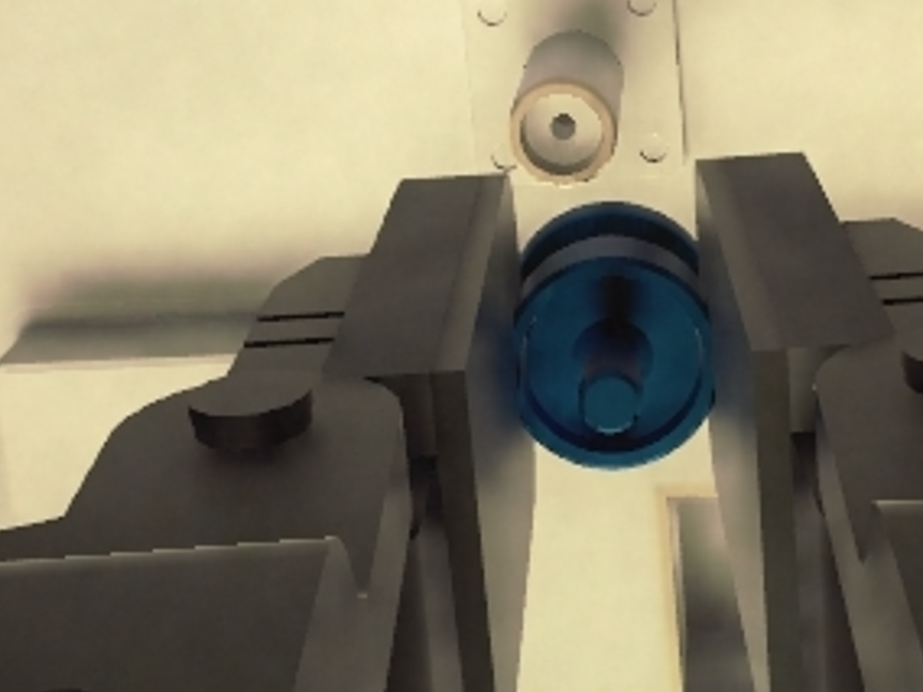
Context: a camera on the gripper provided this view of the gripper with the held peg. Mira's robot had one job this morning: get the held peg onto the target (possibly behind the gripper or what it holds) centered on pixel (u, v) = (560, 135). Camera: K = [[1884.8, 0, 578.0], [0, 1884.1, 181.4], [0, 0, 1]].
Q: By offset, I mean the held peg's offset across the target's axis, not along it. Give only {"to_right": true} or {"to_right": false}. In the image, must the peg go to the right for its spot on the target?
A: {"to_right": false}
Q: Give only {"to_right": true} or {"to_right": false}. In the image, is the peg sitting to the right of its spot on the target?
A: {"to_right": true}
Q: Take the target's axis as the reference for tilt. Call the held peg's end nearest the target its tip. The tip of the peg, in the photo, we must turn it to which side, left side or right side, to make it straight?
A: right
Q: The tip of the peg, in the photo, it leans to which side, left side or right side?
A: left
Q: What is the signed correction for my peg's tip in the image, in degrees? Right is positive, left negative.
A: 2°
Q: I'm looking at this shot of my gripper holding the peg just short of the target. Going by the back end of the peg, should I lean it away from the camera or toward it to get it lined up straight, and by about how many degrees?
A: Away from the camera, 7°
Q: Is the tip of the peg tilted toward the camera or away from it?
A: away
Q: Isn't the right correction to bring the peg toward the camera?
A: Yes
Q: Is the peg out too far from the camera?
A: Yes
